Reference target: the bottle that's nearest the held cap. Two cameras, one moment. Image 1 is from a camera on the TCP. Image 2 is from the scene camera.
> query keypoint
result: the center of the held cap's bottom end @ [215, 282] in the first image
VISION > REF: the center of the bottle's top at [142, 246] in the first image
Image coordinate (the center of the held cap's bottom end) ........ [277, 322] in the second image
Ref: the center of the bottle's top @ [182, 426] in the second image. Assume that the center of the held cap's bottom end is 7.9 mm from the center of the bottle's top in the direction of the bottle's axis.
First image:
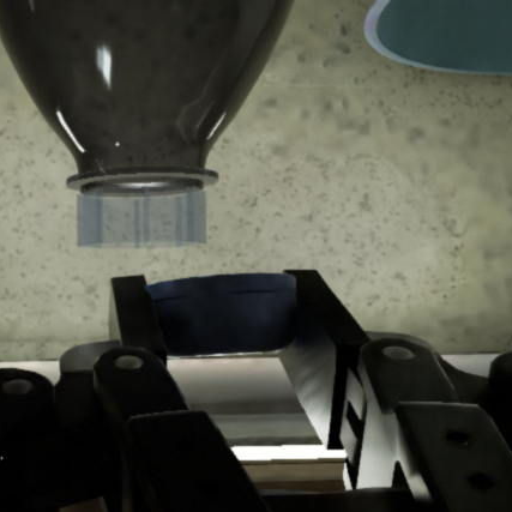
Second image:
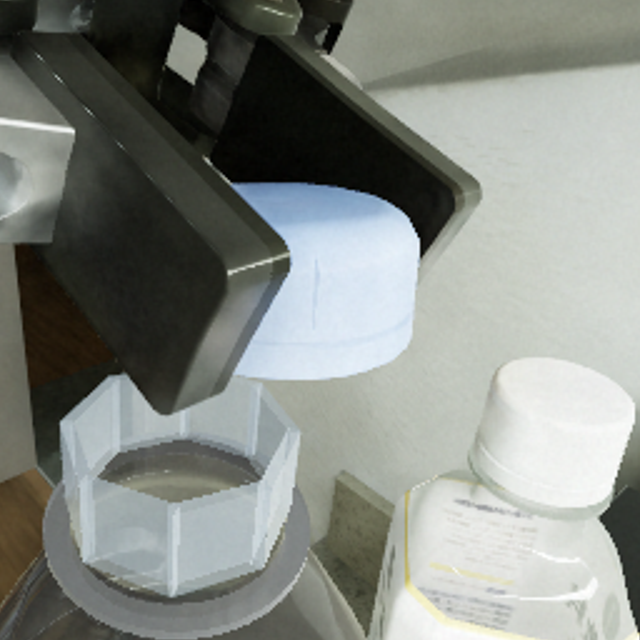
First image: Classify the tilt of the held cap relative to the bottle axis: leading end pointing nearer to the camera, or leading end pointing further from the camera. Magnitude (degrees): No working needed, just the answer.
Further, 5.3 degrees
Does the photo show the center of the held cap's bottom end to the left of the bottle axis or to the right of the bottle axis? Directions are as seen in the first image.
Right
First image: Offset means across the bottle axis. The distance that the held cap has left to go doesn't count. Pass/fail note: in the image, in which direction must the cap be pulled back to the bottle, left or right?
Left
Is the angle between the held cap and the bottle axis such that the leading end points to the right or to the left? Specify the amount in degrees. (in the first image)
Left, 3.8 degrees
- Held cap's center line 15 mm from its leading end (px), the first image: [221, 354]
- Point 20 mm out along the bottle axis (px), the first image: [142, 340]
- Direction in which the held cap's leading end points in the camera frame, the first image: [-0.06, -0.99, 0.11]
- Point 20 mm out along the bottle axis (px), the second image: [185, 262]
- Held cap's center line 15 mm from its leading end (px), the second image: [282, 201]
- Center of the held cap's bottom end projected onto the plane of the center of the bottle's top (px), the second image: [272, 376]
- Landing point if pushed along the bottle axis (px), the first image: [215, 245]
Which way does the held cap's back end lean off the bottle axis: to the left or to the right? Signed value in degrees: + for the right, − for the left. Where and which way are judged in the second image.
-2.2
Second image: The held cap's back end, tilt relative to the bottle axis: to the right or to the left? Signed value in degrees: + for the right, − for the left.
-2.2
